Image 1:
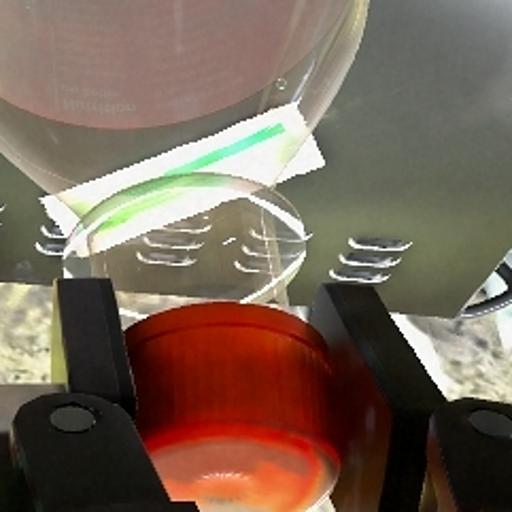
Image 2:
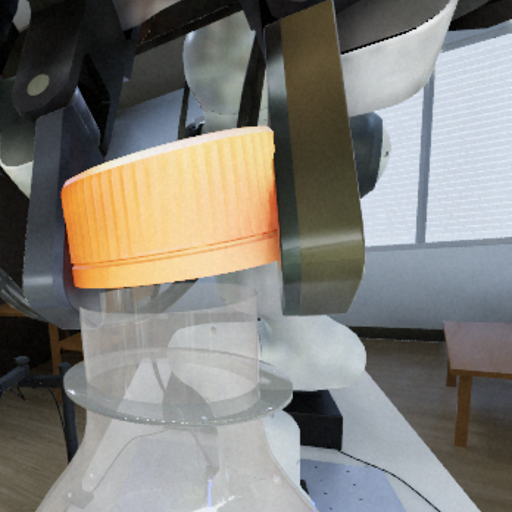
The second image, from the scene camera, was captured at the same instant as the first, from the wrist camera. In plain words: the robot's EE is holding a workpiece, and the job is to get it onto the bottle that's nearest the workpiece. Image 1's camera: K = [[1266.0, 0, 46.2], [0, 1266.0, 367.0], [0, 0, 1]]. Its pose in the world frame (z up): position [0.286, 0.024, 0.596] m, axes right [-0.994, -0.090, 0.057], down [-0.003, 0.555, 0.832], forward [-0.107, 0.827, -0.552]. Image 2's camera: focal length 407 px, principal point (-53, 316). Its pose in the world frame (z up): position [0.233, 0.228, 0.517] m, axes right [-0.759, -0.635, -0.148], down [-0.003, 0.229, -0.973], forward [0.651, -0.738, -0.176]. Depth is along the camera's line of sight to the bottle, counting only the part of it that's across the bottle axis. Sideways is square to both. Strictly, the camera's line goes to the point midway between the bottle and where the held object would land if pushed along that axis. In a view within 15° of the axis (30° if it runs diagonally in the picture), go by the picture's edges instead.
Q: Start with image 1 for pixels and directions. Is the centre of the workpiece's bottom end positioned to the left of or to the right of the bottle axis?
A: right
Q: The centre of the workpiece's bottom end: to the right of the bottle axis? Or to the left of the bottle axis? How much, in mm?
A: 2 mm right
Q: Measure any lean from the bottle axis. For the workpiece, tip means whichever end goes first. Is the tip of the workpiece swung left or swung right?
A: It's swung right.
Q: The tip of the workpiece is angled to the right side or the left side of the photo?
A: It is angled to the right side.
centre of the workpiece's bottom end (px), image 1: (213, 370)
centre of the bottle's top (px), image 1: (184, 263)
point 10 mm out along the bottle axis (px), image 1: (193, 323)
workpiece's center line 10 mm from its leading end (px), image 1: (218, 437)
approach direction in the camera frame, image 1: [-0.06, -0.83, 0.55]
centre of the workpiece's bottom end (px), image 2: (170, 268)
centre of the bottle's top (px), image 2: (164, 372)
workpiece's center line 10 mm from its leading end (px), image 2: (162, 204)
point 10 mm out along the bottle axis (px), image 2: (161, 314)
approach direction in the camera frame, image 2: [0.15, 0.97, 0.18]
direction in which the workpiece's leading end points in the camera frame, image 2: [0.20, 0.97, 0.14]
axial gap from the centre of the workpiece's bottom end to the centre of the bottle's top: 18 mm
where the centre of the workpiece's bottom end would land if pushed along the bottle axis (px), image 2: (175, 373)
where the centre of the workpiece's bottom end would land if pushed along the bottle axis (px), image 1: (196, 262)
